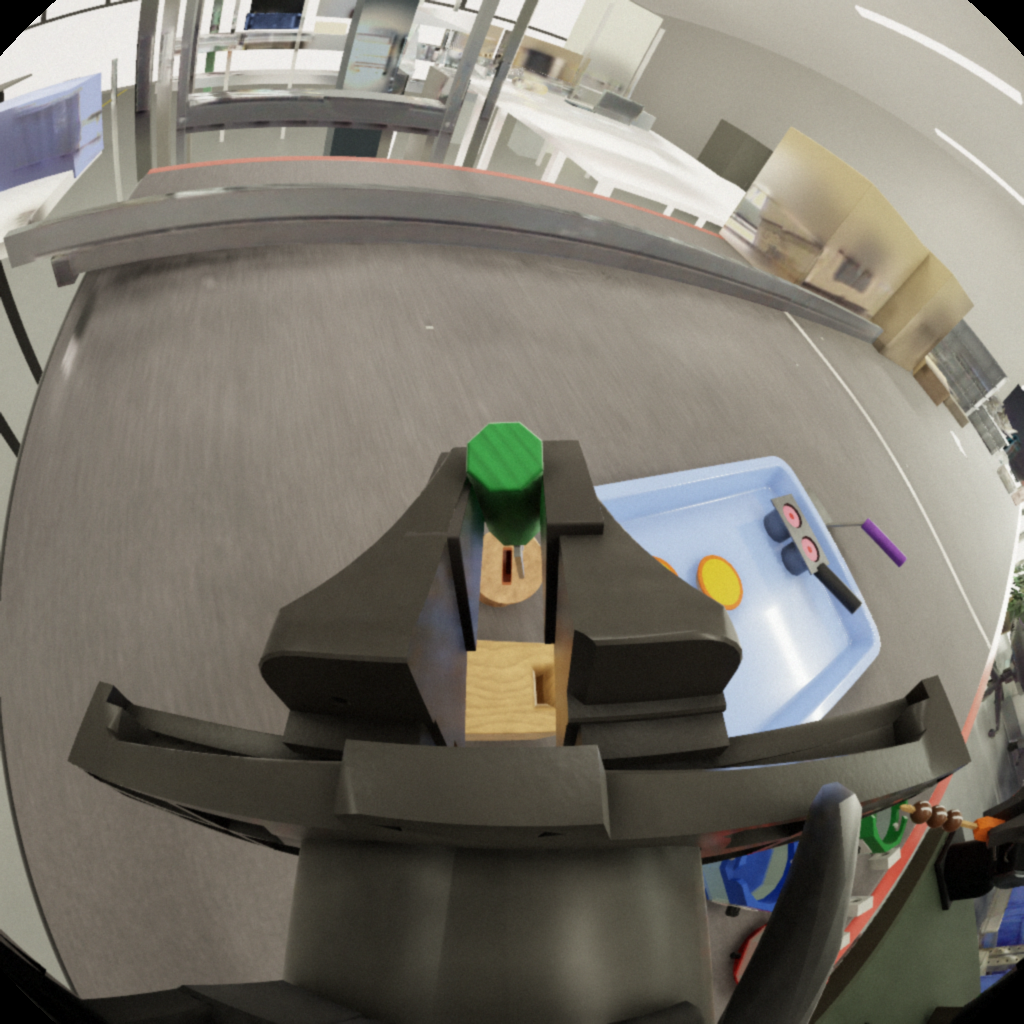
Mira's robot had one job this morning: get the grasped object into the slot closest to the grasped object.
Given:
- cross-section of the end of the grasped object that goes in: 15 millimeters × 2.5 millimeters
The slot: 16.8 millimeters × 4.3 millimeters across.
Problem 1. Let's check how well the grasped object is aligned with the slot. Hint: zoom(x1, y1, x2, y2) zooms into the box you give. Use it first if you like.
zoom(460, 500, 560, 600)
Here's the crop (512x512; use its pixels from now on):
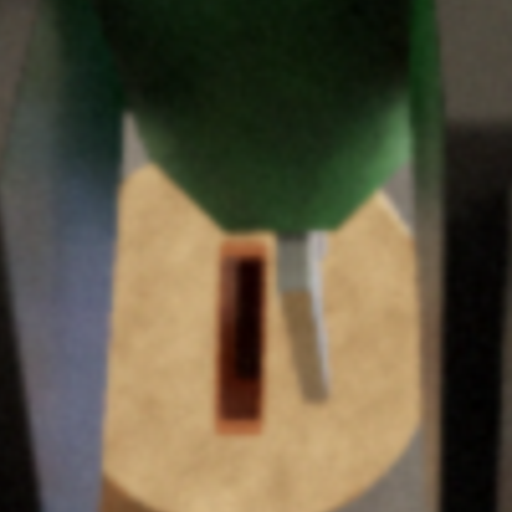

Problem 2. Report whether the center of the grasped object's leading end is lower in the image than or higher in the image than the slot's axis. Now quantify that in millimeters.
Higher, 4.4 mm

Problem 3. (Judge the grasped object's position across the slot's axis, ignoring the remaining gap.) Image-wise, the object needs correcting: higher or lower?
Lower

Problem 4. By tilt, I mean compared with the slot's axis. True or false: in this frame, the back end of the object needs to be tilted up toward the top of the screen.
False

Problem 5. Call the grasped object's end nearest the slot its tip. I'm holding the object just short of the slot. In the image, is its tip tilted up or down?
Down

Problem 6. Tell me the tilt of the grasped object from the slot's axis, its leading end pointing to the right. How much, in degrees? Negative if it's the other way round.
+1

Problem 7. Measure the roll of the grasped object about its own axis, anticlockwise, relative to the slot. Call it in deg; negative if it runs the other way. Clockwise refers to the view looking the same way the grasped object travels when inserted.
+3

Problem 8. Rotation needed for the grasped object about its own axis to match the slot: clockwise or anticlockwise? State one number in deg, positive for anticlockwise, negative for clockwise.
-3
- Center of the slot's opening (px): (241, 339)
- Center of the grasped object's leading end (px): (314, 320)
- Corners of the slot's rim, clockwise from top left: (222, 256), (264, 257), (259, 421), (217, 420)
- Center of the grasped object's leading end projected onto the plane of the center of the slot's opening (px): (317, 296)
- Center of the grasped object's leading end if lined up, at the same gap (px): (227, 369)
